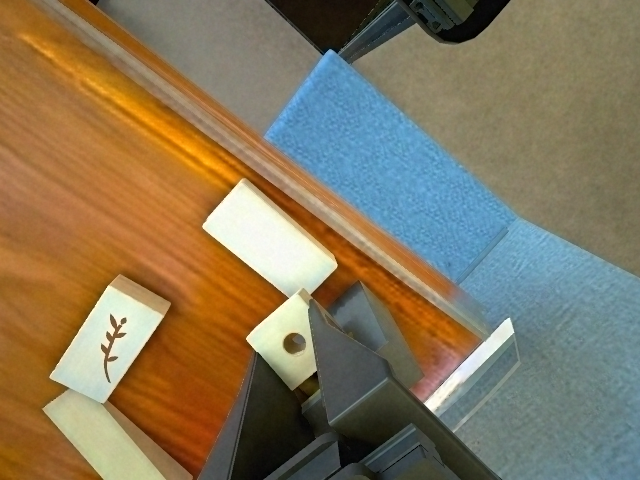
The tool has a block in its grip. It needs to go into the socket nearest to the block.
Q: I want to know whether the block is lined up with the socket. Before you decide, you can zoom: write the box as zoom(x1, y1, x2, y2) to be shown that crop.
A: zoom(250, 310, 400, 460)
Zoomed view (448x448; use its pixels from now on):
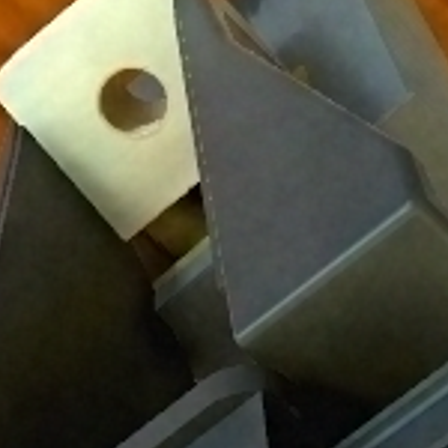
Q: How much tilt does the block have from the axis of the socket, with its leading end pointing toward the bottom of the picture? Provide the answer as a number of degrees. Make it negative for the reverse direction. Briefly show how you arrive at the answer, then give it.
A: Leading end at x=208, y=160
30 mm back along its center line: x=73, y=5
If it were straight, that would be at x=61, y=33
The difference has a component of 29.6 px toward the top of the picture
At about 7.15 px/mm, that's 29.6 / 7.15 = 4.1 mm
Its rear end leans asin(4.1 / 30) = 8° that way, so its leading end points toward the bottom of the picture
Final answer: 8
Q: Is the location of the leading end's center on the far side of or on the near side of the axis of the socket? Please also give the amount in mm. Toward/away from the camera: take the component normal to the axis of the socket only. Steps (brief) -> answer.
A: Leading end at x=208, y=160, socket at x=213, y=188
Gap along the axis ≈ 3.5 mm
Pushed straight in, it lands at x=225, y=174
Its miss has a component of 0.3 px to the near side
Scale that way ≈ 3.29 px/mm
Offset = 0.3 / 3.29 = 0.1 mm
Final answer: near side, 0.1 mm
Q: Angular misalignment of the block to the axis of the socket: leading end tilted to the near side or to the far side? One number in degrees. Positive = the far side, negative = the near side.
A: -16
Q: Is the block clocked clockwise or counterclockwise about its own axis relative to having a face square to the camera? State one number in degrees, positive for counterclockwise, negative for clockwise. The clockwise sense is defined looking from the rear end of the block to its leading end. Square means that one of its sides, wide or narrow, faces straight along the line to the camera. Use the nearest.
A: -19
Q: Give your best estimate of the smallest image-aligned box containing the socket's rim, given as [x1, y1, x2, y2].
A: [131, 85, 306, 298]
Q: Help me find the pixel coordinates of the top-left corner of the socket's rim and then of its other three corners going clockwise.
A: x=131, y=222, x=287, y=85, x=306, y=150, x=135, y=298
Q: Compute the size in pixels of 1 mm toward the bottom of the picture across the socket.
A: 7.0
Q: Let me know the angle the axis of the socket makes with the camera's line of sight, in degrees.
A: 62 degrees
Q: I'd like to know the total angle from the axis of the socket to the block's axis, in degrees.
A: 17 degrees
